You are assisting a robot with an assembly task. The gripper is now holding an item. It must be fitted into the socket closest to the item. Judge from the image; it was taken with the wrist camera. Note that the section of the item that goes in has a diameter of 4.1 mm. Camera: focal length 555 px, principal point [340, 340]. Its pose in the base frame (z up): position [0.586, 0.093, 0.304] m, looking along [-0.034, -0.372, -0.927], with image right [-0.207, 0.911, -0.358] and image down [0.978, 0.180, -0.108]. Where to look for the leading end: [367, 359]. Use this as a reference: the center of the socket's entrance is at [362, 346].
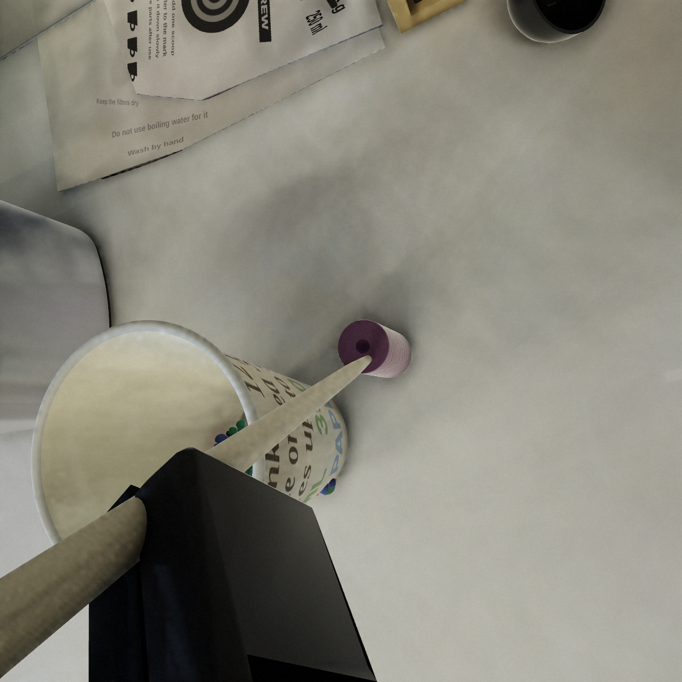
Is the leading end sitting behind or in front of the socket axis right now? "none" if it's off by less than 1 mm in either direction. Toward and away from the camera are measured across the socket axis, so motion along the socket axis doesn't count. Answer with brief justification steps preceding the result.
Leading end at [367, 359], socket at [362, 346]
Gap along the axis ≈ 3.2 mm
Pushed straight in, it lands at [370, 359]
Its miss has a component of 10.9 px toward the viewer
Scale that way ≈ 2.29 px/mm
Offset = 10.9 / 2.29 = 4.8 mm
=> In front
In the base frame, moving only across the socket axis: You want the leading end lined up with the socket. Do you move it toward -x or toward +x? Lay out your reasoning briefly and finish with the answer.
Move toward the bottom of the picture ≈ -4.5 mm, along [1.00, -0.07, 0.00]
Move away from the viewer ≈ 4.8 mm, along [-0.07, -1.00, 0.00]
x: -4.5 × 1.0 + 4.8 × -0.07 = -4.8 mm
=> -x
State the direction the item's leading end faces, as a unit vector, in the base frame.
[-0.12, -0.22, -0.97]
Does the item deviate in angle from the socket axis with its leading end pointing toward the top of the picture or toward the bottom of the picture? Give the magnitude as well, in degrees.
Up, 6 deg
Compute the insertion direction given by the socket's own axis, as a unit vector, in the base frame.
[0.00, 0.00, -1.00]
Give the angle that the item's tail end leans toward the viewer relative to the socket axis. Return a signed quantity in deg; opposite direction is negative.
13
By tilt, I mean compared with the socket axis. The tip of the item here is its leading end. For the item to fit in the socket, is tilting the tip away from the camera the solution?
No
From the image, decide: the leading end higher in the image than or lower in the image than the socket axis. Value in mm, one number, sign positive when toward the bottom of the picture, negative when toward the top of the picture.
4.5
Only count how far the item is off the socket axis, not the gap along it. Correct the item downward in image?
No
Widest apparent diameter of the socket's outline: 15 px
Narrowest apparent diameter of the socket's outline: 14 px
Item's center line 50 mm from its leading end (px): [348, 373]
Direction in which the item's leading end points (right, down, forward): [0.17, -0.06, 0.98]
